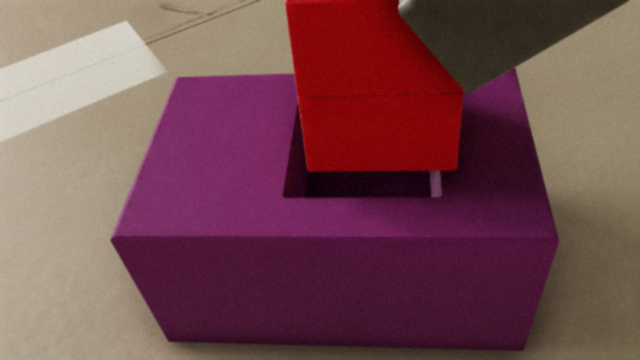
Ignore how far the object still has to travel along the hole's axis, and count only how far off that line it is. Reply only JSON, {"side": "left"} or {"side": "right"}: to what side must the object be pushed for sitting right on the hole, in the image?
{"side": "left"}
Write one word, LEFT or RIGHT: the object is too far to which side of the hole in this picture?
RIGHT
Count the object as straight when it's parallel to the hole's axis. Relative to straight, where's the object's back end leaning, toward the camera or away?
It's leaning away from the camera.
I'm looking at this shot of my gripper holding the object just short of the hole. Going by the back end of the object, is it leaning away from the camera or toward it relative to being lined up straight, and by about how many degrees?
Away from the camera, 5°
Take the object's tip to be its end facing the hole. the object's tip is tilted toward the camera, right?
yes
